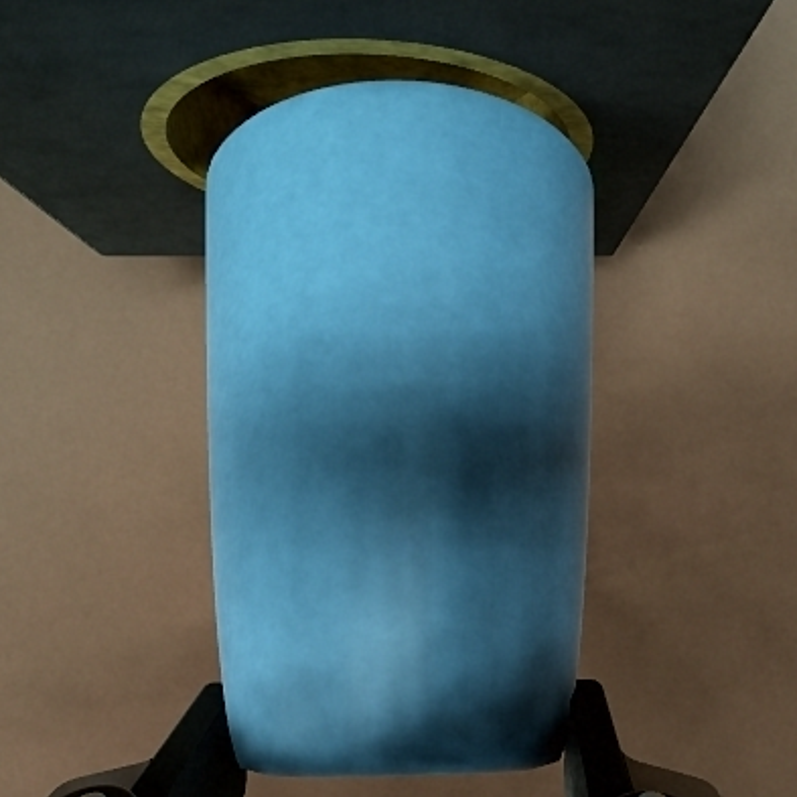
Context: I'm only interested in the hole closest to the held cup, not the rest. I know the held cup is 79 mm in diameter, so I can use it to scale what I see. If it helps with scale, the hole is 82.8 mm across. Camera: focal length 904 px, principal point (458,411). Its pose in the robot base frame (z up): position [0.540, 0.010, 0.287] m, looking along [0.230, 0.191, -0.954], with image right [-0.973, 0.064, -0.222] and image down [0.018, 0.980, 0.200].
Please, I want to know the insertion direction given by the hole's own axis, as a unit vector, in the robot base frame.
[0.01, -0.95, -0.31]
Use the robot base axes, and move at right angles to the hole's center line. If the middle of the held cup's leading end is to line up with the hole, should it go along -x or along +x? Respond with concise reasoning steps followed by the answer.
Move right ≈ -6.3 mm, along [-0.95, 0.08, -0.30]
Move farther from the camera ≈ 0.3 mm, along [0.31, 0.30, -0.90]
x: -6.3 × -0.95 + 0.3 × 0.31 = 6.1 mm
Answer: +x
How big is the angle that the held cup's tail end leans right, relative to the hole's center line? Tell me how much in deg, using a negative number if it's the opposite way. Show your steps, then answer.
Leading end at (402,207)
50 mm back along its center line: (402,434)
If it were straight, that would be at (401,446)
The difference has a component of 0.3 px left
At about 5.11 px/mm, that's 0.3 / 5.11 = 0.1 mm
Its tail end leans asin(0.1 / 50) = 0° that way
Answer: 0
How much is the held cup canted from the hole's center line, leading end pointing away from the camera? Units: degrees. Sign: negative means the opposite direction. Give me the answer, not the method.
13
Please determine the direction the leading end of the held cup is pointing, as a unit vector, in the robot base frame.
[0.08, -0.86, -0.51]
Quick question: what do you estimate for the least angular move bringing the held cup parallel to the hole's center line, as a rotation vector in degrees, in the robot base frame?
[-13, 1, -4]
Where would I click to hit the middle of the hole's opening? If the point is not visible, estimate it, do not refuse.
(372,154)
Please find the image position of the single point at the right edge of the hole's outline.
(566,160)
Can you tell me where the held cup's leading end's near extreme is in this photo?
(406,77)
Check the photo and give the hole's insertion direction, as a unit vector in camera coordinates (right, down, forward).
[0.00, -0.99, 0.12]
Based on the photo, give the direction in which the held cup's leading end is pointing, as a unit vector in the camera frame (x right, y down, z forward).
[-0.02, -0.94, 0.34]
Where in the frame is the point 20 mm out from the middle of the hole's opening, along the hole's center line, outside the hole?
(371,246)
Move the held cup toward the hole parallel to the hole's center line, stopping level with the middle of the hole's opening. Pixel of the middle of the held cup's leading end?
(402,154)
